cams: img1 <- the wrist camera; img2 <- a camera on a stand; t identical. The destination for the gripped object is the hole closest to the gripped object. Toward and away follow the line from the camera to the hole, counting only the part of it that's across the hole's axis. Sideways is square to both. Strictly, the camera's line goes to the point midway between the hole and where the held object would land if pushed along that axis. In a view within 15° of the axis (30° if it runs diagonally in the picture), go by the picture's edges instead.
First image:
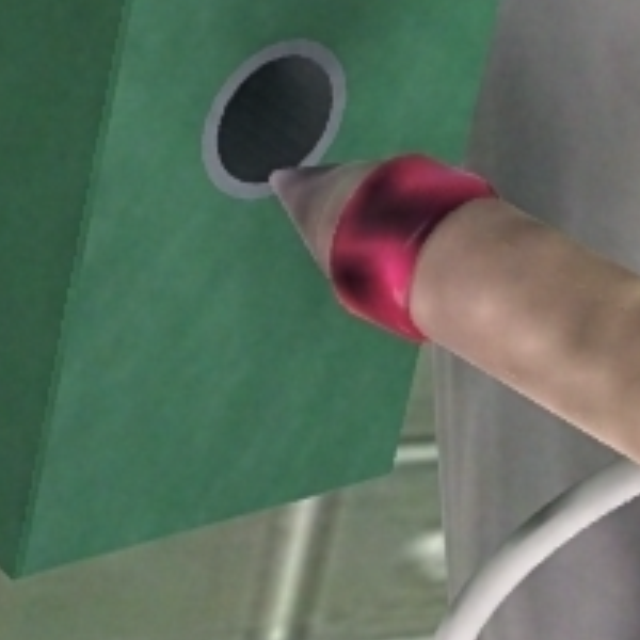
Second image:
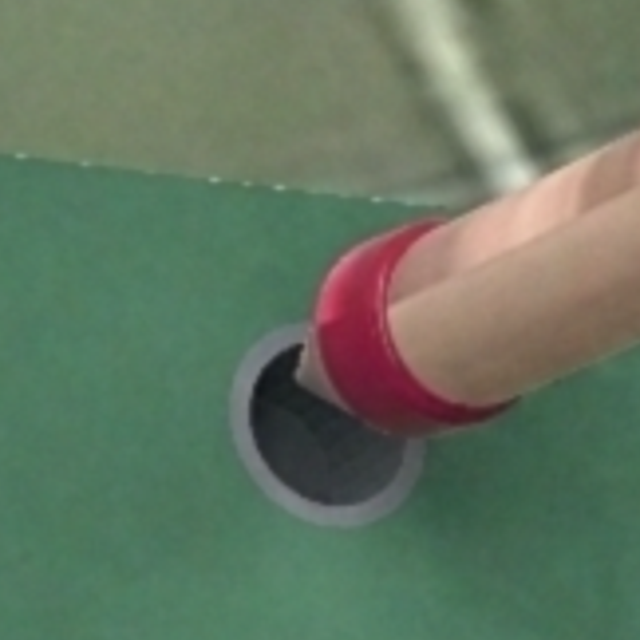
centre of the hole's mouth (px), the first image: [275, 119]
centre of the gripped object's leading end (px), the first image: [273, 175]
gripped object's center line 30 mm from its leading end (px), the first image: [576, 342]
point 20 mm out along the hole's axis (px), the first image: [443, 236]
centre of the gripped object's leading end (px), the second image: [303, 378]
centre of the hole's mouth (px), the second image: [328, 424]
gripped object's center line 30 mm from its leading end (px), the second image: [548, 271]
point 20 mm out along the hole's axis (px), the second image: [476, 318]
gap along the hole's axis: 3.0 mm
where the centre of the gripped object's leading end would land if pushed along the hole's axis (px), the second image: [282, 393]
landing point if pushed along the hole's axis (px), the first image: [250, 158]
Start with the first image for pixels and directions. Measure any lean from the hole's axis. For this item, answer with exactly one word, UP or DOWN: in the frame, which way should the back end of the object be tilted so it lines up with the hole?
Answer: DOWN
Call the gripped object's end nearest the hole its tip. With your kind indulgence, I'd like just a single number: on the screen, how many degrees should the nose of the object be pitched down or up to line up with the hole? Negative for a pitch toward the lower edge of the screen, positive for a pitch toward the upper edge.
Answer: +5.2°
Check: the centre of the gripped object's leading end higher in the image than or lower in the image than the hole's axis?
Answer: lower
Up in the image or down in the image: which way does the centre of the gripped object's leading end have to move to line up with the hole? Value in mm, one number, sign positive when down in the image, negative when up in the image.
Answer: -3.4
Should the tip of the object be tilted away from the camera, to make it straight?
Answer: Yes
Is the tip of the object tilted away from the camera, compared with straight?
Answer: No
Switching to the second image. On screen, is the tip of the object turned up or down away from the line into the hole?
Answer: up
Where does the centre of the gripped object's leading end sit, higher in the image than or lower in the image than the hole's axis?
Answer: higher
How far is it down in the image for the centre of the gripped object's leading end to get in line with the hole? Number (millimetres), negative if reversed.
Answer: +3.1
